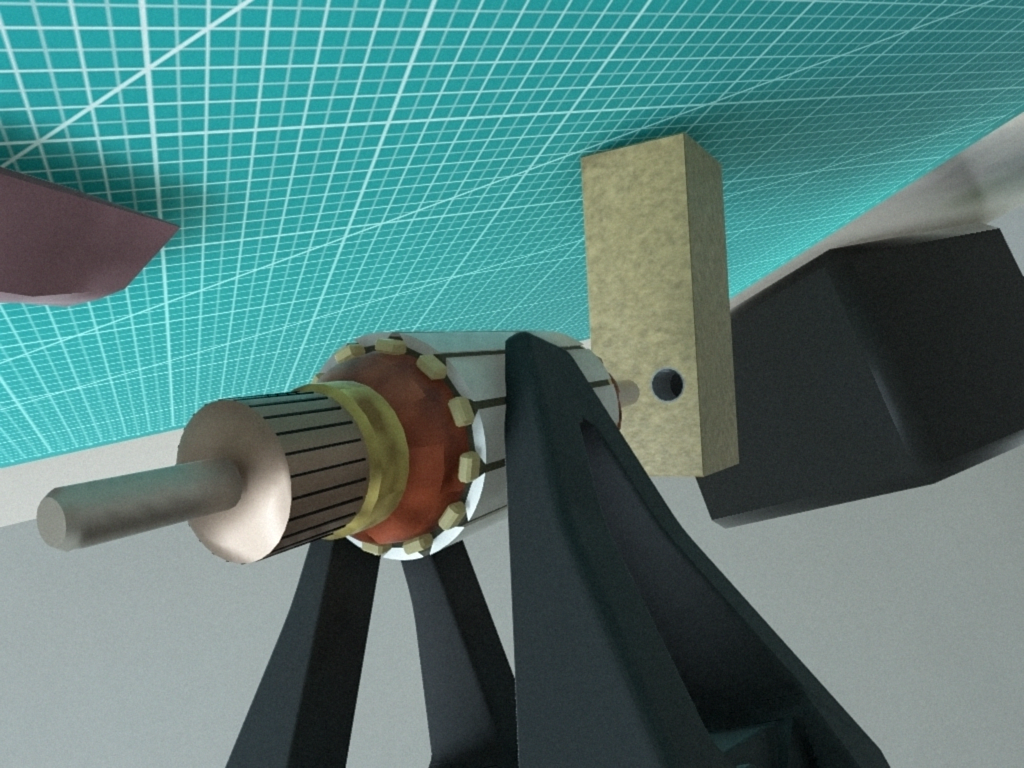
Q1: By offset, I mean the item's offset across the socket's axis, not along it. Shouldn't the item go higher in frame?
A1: Yes

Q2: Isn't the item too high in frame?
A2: No

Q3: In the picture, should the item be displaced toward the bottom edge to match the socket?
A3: No

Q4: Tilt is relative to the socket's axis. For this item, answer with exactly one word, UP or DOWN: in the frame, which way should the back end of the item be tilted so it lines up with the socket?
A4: UP

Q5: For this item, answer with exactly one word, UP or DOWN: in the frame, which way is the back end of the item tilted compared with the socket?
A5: DOWN

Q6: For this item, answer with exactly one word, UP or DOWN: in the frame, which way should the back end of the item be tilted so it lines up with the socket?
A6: UP

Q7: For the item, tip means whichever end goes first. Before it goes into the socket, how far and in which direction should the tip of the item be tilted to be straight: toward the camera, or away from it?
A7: 3° toward the camera

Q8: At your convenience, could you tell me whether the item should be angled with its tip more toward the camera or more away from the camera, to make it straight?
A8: Toward

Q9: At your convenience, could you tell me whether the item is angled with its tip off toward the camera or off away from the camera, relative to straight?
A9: Away

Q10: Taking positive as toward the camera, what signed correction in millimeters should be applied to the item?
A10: +2.1 mm
